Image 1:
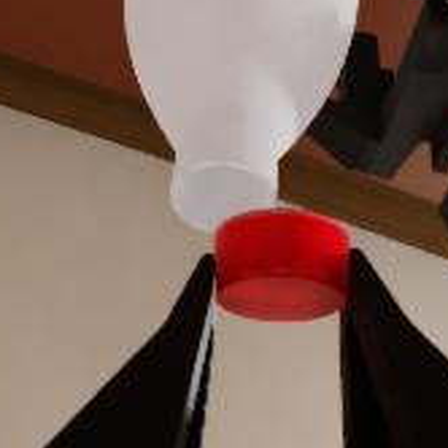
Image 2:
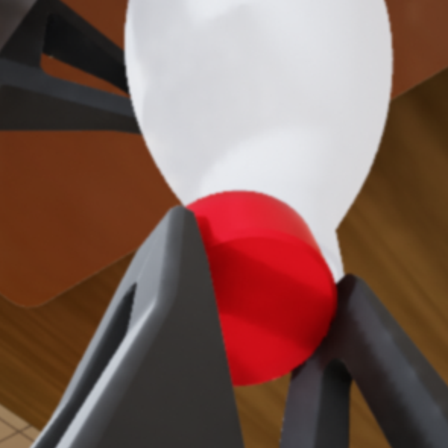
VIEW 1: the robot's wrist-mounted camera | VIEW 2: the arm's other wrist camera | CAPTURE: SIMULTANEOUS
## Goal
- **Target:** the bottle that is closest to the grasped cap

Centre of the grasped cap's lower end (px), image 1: (282, 238)
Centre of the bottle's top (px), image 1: (223, 199)
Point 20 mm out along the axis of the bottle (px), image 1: (217, 268)
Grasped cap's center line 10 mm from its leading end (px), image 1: (281, 278)
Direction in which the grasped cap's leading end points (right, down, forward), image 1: [0.05, -0.91, 0.42]
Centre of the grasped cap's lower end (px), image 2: (232, 268)
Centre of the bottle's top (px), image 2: (281, 283)
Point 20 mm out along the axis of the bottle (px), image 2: (290, 362)
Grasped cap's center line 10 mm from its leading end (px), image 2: (242, 297)
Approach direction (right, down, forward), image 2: [-0.01, -0.63, 0.77]
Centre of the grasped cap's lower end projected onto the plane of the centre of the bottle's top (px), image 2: (231, 242)
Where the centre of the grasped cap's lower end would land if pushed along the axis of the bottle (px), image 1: (282, 215)
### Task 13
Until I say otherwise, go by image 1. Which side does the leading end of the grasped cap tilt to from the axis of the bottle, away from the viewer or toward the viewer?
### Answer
Toward
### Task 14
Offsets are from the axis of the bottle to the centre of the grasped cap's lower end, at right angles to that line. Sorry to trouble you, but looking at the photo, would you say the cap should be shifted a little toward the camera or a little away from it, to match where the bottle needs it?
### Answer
toward
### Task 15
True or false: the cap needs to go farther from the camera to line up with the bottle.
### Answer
False
